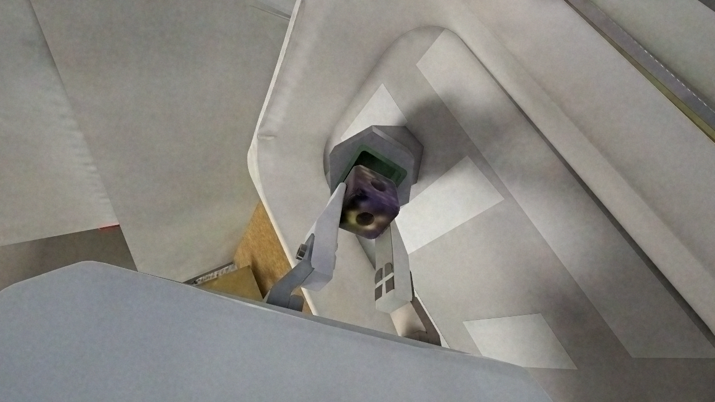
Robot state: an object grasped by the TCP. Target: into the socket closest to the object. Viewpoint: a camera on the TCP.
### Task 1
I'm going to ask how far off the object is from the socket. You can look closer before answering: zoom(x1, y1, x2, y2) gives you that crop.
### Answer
zoom(300, 110, 430, 240)
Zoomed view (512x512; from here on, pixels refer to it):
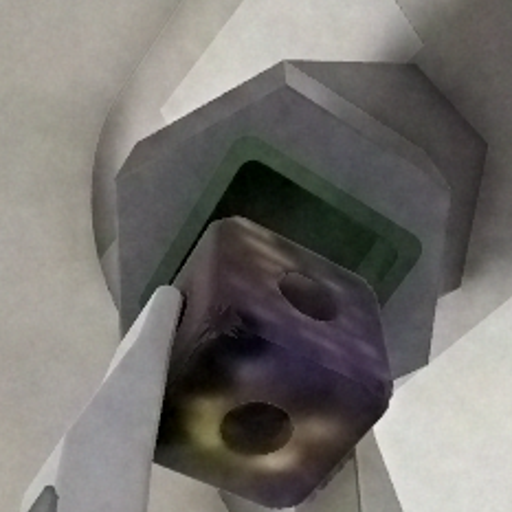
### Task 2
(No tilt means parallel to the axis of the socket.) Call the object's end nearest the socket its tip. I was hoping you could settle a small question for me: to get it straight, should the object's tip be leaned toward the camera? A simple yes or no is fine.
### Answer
No
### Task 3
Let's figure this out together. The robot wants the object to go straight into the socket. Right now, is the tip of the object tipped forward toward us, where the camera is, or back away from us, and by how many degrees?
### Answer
Forward toward us, 13 degrees.
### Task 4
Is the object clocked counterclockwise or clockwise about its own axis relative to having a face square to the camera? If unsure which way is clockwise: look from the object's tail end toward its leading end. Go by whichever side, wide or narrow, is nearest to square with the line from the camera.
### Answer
Clockwise
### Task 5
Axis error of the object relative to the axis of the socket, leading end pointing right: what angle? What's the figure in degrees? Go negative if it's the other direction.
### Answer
-1
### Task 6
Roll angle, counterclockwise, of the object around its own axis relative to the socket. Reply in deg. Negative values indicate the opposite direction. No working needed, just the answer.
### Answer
1
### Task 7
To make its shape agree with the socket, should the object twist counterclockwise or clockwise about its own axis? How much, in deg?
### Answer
1° clockwise
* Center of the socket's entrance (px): [277, 277]
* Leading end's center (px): [256, 307]
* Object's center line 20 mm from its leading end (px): [256, 373]
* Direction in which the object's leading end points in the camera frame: [0.02, -0.63, 0.78]
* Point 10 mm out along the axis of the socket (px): [277, 295]
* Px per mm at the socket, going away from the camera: 4.4
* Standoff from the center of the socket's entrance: 16.9 mm
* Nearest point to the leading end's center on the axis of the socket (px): [278, 308]
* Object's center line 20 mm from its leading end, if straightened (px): [254, 352]
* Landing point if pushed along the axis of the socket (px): [257, 276]
